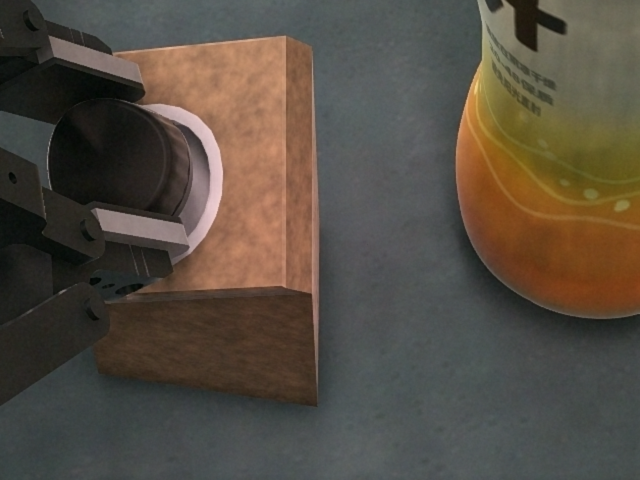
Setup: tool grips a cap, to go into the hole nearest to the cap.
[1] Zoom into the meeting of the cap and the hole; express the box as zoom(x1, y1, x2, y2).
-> zoom(80, 110, 340, 370)
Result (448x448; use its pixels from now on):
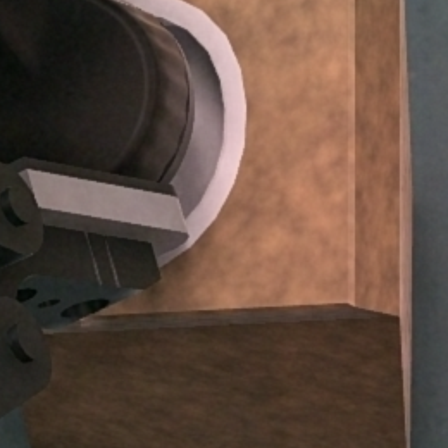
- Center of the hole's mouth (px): (115, 131)
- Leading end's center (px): (84, 115)
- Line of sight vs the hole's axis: 30°
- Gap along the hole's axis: 6 mm
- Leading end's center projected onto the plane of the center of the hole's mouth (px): (107, 121)
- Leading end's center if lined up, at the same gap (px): (93, 125)
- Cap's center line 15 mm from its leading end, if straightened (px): (26, 99)

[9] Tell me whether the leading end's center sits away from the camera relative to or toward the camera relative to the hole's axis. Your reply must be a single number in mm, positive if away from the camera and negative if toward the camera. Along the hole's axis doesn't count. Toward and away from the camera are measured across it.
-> 2

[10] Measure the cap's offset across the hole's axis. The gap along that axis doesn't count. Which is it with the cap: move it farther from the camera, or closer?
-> Move it closer to the camera, 2 mm.

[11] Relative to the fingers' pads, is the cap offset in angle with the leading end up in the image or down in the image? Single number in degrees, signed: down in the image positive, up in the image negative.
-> -1

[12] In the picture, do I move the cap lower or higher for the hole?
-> Move it lower in the picture.

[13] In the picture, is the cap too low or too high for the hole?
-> It's too high in the picture.

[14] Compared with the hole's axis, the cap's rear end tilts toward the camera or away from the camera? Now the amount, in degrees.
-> Toward, 9°

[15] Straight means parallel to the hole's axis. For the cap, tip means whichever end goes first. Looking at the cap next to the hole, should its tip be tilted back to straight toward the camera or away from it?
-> Its tip should be tilted back toward the camera.

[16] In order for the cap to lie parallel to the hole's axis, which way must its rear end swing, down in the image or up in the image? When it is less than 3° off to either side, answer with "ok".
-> Down
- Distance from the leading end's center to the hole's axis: 2 mm
